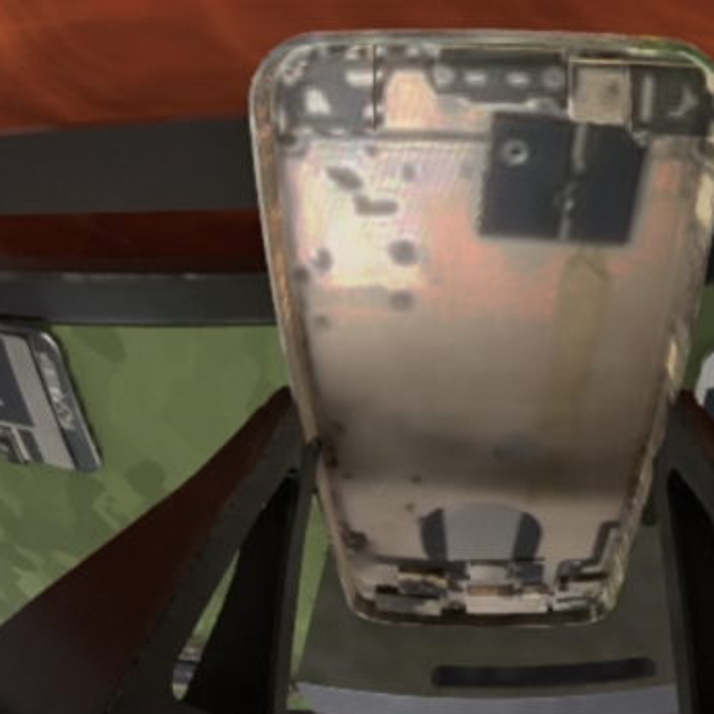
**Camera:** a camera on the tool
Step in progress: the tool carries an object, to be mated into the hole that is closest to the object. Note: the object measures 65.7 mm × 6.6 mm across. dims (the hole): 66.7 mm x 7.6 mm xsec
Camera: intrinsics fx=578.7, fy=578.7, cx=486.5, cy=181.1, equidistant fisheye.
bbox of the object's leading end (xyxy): [373, 605, 589, 628]

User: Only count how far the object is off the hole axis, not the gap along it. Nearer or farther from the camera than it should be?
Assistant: farther

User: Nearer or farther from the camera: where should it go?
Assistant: nearer
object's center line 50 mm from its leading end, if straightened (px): (480, 504)
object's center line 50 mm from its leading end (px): (482, 507)
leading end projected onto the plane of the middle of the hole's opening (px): (480, 666)

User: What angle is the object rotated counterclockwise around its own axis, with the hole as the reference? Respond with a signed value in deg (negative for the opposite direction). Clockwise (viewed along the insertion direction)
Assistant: 0
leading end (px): (480, 619)

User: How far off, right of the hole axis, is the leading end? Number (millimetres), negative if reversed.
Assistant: -19.3

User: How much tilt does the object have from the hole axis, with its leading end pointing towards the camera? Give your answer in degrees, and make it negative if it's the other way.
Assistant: -1

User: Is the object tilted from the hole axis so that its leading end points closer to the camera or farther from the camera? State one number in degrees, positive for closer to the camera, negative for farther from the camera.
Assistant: -1
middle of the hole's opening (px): (545, 675)

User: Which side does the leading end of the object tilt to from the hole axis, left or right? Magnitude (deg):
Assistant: left, 1°
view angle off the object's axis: 27°
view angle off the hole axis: 23°
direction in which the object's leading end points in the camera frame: [-0.02, 0.94, 0.33]
